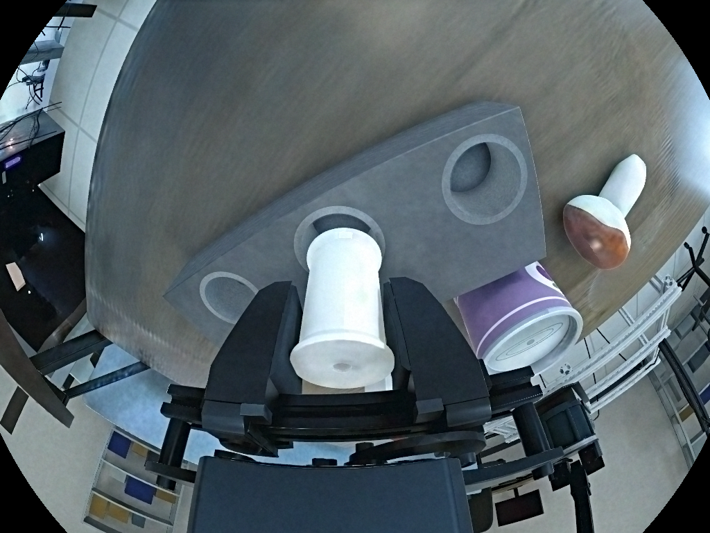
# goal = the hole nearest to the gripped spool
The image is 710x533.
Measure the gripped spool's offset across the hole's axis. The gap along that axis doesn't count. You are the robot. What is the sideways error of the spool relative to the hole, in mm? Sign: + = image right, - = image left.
+2.4 mm
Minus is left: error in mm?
2.4 mm
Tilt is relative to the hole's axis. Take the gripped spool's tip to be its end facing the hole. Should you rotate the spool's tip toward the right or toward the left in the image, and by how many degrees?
Toward the right, 2°
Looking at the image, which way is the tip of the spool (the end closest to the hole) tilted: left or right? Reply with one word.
left
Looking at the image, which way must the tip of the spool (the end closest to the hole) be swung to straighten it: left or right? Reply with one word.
right
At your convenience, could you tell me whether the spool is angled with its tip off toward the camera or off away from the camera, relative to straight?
Toward
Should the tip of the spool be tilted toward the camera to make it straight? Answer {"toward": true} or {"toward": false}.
{"toward": false}
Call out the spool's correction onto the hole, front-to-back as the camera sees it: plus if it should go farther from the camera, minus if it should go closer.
-2.8 mm
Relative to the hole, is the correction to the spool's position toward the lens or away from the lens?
Toward the lens
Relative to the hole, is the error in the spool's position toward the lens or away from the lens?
Away from the lens
